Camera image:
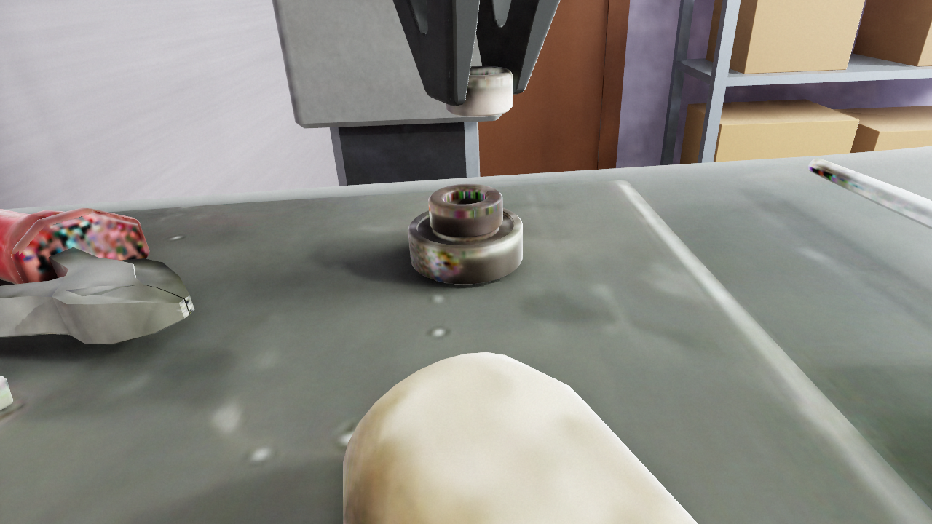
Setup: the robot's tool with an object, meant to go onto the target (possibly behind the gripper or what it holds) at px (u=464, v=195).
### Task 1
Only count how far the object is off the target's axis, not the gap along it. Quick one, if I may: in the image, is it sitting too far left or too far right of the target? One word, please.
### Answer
right

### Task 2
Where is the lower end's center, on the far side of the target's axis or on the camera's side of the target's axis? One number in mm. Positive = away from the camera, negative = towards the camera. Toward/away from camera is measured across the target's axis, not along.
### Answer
3
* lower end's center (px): x=478, y=109
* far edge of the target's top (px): x=464, y=182
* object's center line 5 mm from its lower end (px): x=478, y=88
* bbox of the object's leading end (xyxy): [445, 102, 512, 117]
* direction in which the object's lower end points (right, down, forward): [0.03, 0.88, 0.48]
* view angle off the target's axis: 69 degrees
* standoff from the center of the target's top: 21 mm
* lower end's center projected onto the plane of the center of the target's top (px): x=481, y=190
